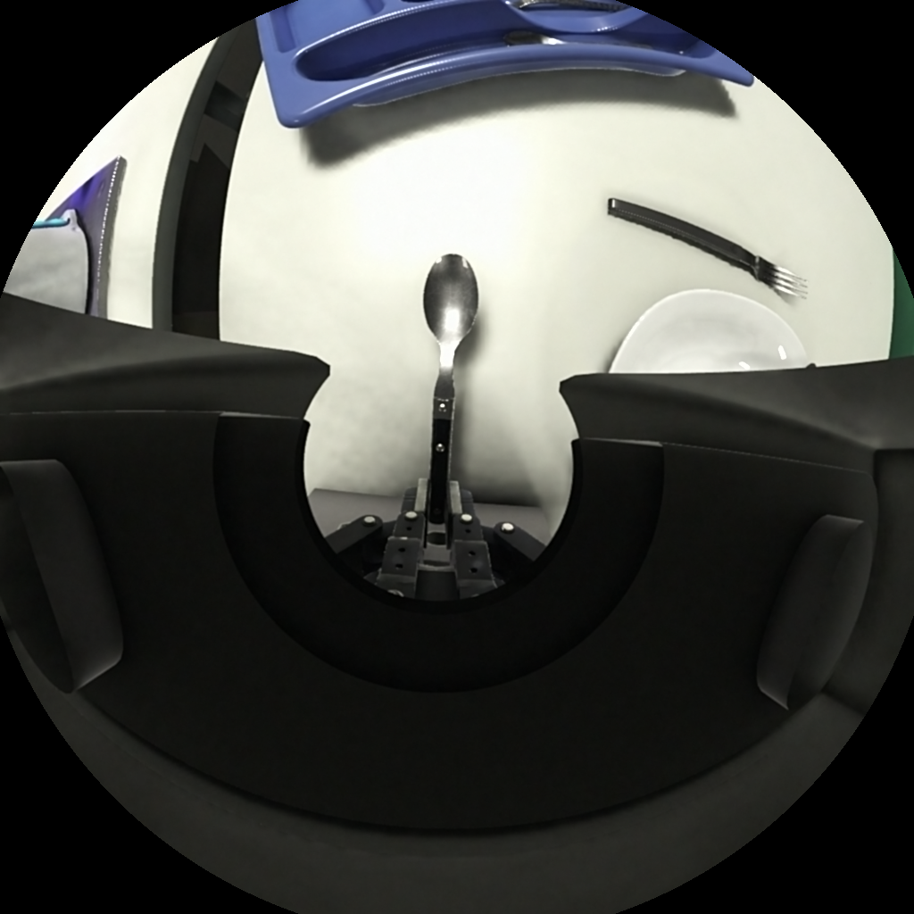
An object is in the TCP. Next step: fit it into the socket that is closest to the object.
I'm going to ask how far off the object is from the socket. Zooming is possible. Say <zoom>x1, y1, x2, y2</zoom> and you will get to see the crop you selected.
<zoom>390, 450, 510, 570</zoom>
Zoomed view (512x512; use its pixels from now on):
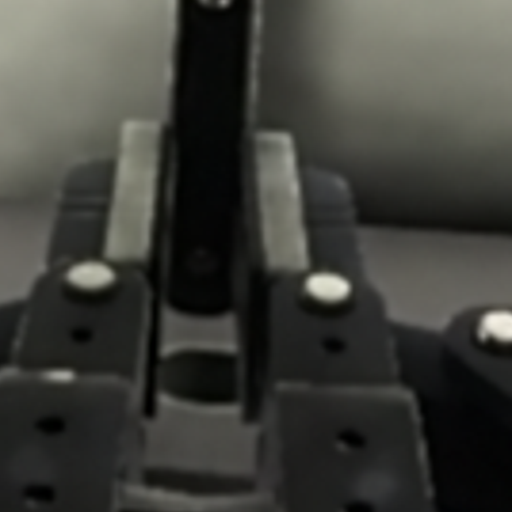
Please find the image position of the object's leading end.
[199, 315]
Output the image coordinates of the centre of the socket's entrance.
[209, 376]
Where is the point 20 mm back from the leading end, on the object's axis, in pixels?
[205, 196]
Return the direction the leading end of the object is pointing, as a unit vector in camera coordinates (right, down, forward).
[-0.07, 0.91, 0.40]
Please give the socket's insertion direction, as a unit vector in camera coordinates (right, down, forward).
[-0.07, 0.91, 0.40]
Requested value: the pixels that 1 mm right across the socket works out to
6.9
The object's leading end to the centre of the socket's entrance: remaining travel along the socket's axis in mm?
9.5 mm
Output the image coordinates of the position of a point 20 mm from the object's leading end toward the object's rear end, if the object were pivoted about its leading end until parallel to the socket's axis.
[205, 196]
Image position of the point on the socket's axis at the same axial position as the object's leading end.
[212, 324]
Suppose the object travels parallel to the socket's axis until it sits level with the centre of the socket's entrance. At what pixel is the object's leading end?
[197, 367]
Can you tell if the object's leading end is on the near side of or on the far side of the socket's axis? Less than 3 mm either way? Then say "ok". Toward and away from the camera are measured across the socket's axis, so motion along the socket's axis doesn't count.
ok
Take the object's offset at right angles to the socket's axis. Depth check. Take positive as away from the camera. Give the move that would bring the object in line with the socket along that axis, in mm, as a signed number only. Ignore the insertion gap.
-2.2
